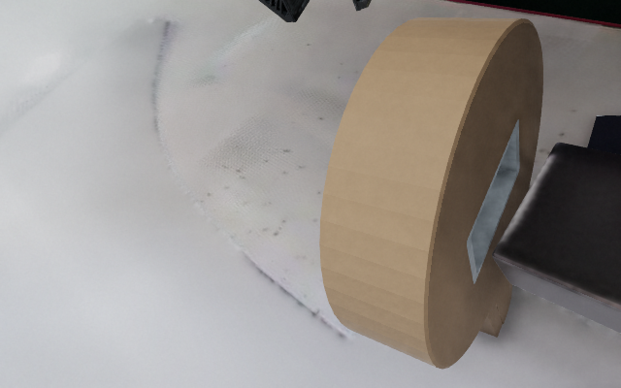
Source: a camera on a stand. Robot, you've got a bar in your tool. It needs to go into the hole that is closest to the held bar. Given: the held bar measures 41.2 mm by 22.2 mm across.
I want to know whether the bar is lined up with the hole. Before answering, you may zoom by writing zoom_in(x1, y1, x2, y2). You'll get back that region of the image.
zoom_in(381, 120, 621, 360)
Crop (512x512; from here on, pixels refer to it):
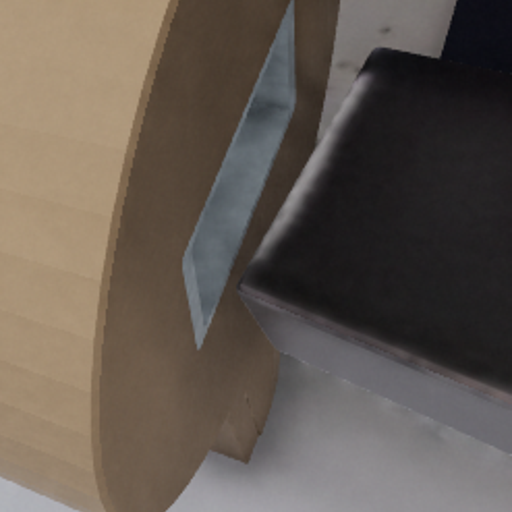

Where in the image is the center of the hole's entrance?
(245, 173)

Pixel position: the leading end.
(320, 199)

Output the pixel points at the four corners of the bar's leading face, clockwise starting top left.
(373, 40), (398, 122), (270, 349), (229, 289)

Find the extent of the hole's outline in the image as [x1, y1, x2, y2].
[191, 17, 289, 329]

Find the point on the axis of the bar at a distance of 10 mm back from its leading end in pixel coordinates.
(391, 223)

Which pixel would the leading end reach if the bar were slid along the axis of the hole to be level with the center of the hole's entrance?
(242, 182)

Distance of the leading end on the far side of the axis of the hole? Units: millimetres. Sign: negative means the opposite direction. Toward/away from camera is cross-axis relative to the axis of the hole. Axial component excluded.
-1

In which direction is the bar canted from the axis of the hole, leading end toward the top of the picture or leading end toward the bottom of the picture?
up

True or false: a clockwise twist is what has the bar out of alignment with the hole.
False

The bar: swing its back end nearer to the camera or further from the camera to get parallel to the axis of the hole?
further

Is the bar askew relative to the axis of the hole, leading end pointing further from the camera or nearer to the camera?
further

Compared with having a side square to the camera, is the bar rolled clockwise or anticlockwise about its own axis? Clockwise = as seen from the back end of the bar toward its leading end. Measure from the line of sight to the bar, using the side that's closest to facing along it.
clockwise
